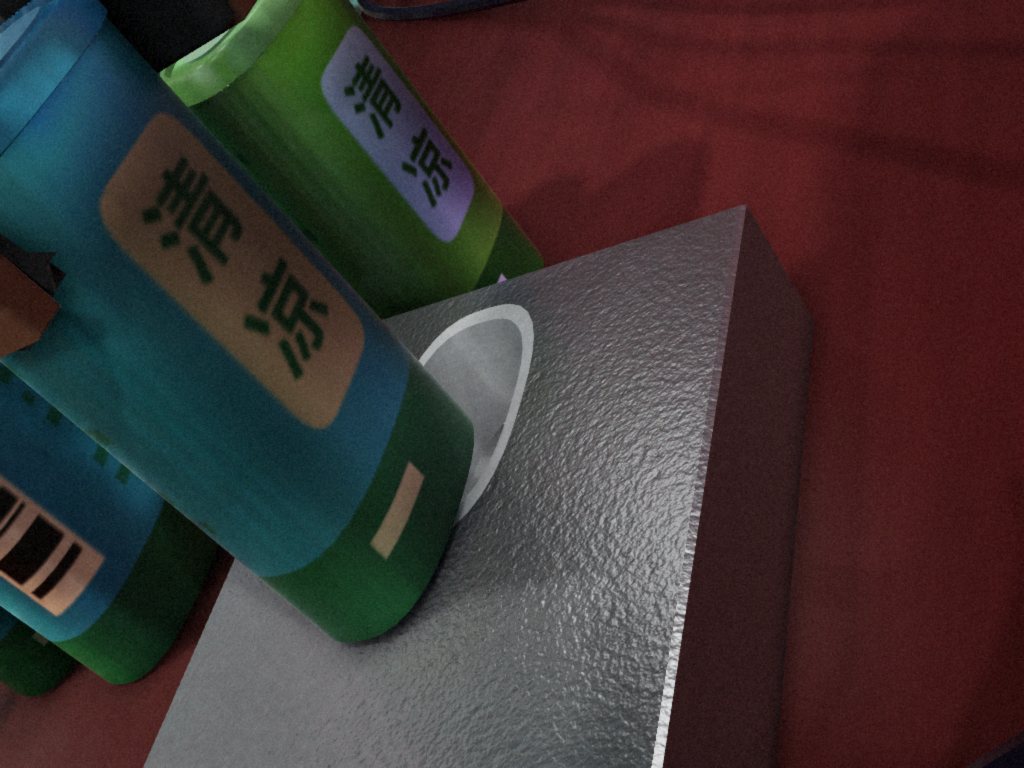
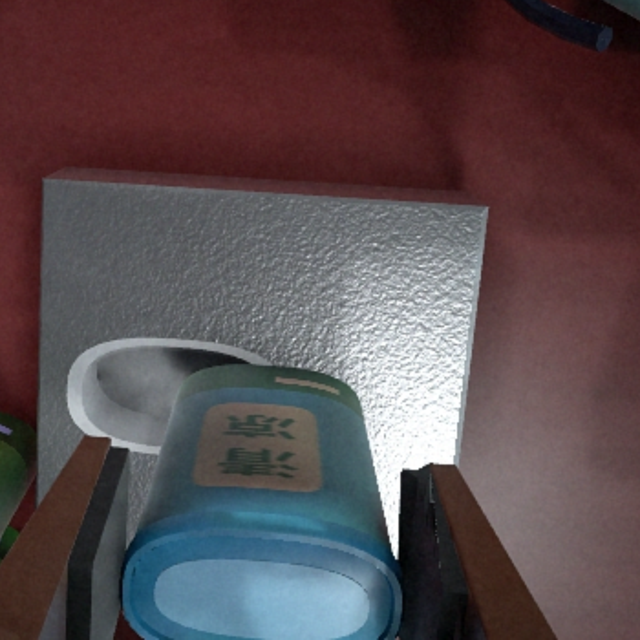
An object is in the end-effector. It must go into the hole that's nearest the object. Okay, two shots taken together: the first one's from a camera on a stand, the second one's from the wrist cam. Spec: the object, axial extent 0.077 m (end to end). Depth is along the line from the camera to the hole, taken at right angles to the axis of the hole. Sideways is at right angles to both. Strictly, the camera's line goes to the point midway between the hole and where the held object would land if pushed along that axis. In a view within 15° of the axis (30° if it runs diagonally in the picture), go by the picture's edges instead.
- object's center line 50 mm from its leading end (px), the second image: (264, 517)

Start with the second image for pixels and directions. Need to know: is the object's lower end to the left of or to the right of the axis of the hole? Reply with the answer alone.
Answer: right

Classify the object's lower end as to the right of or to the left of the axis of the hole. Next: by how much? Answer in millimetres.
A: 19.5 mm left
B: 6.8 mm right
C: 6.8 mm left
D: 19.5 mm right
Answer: D
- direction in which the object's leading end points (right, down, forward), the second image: [0.07, -0.25, 0.97]
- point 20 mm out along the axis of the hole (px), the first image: (369, 328)
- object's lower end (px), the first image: (399, 518)

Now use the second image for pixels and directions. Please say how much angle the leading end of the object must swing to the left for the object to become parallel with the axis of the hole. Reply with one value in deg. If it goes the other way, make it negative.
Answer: 0.0
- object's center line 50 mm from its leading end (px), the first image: (142, 269)
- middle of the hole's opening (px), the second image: (176, 398)
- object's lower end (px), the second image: (267, 413)
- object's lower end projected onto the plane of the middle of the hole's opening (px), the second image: (267, 410)
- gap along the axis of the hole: 1.7 mm

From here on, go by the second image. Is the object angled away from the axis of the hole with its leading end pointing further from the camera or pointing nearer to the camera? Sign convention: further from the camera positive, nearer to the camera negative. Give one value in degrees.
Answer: -1.3
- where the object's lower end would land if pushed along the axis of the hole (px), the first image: (407, 525)
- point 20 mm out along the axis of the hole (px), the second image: (166, 429)
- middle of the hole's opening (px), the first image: (449, 418)
